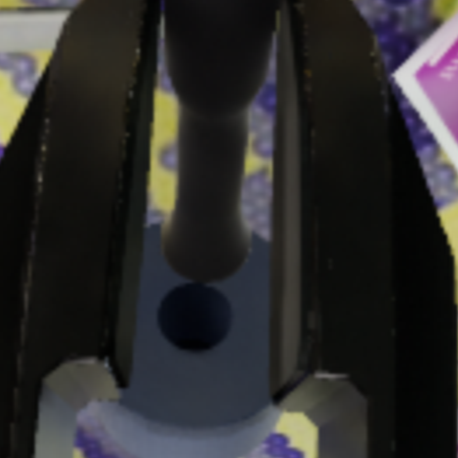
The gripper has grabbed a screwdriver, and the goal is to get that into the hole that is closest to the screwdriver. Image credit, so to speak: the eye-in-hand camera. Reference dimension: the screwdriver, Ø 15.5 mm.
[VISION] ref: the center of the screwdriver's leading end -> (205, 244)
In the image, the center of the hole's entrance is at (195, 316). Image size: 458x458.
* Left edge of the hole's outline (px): (157, 313)
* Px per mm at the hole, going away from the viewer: 4.2
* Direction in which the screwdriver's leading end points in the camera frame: [0.01, 0.61, 0.79]
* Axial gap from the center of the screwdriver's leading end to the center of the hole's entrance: 0.0414 m
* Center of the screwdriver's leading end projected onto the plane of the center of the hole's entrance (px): (196, 335)
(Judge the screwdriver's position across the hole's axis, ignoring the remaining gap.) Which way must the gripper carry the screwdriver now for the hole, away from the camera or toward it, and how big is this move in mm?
Away from the camera, 4.4 mm.
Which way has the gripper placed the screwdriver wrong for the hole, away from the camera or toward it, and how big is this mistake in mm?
Toward the camera, 4.4 mm.
